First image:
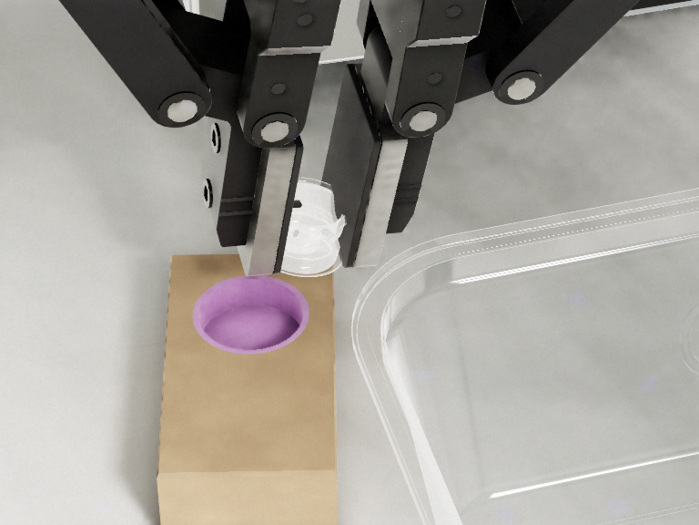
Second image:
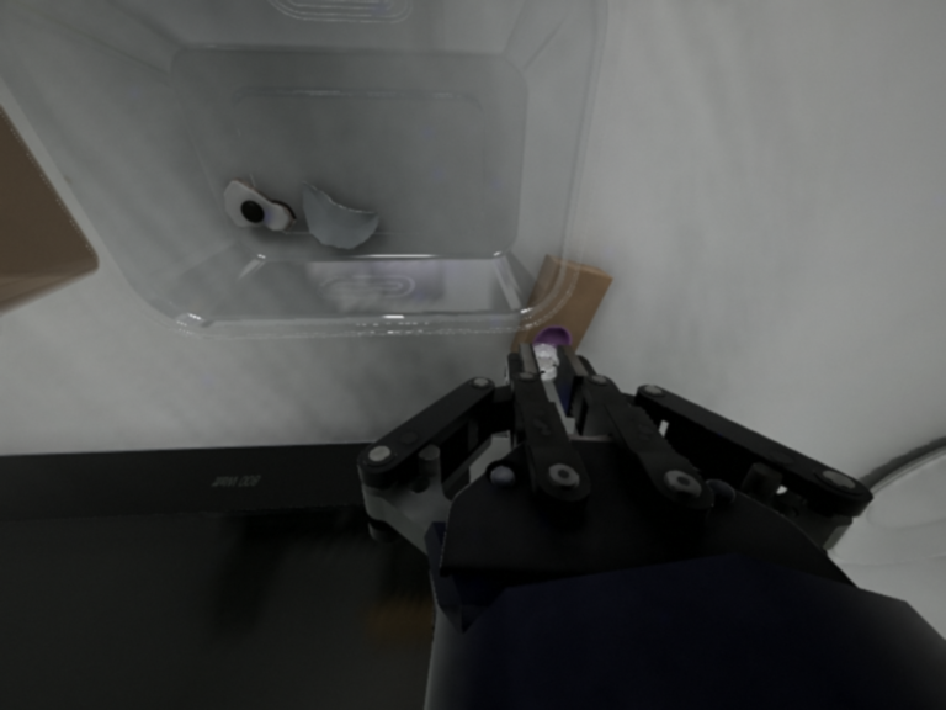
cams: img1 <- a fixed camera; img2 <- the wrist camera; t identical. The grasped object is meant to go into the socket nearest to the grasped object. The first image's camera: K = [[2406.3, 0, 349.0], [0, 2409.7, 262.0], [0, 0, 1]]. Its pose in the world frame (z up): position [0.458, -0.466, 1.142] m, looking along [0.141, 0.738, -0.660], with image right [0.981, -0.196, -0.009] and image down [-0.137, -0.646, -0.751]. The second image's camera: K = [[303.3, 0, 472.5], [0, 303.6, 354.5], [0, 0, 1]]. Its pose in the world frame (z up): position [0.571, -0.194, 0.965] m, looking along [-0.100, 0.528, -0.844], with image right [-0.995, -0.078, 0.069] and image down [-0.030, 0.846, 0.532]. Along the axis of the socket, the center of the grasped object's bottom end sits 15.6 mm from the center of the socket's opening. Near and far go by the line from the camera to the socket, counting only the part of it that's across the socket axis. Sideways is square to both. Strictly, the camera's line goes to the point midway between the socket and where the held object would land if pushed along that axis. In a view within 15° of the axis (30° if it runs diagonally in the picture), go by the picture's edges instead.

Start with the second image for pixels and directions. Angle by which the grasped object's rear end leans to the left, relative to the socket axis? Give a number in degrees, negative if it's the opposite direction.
12.3
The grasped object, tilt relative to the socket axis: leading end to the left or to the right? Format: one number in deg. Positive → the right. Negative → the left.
12.3
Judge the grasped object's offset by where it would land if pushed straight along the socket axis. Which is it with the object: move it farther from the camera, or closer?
Move it farther from the camera, 6 mm.
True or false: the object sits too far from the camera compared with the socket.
False
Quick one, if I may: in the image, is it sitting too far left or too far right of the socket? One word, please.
left
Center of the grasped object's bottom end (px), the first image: [297, 251]
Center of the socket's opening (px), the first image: [251, 313]
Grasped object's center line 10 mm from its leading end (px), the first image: [306, 210]
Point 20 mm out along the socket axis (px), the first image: [247, 239]
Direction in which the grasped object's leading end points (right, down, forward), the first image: [-0.18, 0.81, 0.56]
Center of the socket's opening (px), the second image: [552, 343]
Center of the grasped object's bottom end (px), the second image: [543, 355]
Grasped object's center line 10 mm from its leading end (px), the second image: [544, 366]
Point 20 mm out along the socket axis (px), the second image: [562, 361]
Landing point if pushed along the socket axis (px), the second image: [536, 341]
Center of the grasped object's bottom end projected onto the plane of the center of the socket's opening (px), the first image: [299, 309]
